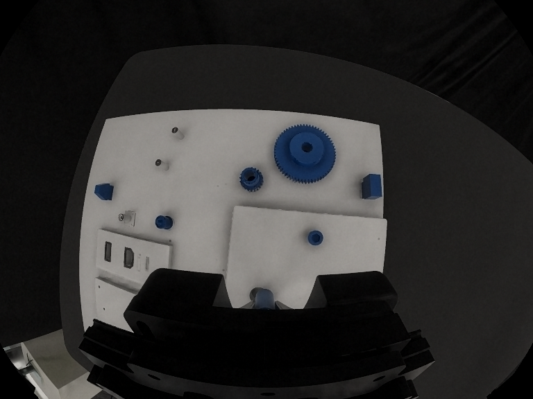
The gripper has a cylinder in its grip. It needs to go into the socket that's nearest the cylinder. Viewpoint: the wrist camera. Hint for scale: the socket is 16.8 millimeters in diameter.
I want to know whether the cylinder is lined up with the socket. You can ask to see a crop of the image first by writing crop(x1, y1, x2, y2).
crop(190, 250, 290, 350)
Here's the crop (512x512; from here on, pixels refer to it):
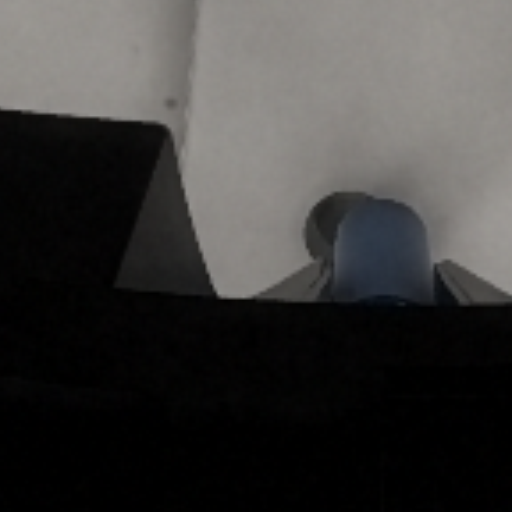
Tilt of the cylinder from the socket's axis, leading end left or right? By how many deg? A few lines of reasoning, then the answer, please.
Leading end at x=382, y=240
30 mm back along its center line: x=383, y=298
If it were straight, that would be at x=369, y=297
The difference has a component of 13.3 px right
At about 6.67 px/mm, that's 13.3 / 6.67 = 2.0 mm
Its rear end leans asin(2.0 / 30) = 4° that way, so its leading end points left
Final answer: 4 deg left
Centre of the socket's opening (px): x=350, y=235
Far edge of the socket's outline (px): x=339, y=276
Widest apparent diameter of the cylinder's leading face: 91 px
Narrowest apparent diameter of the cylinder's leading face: 83 px
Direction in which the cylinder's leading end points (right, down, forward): [-0.01, 0.16, 0.99]
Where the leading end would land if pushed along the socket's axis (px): x=382, y=237
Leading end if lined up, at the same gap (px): x=349, y=238
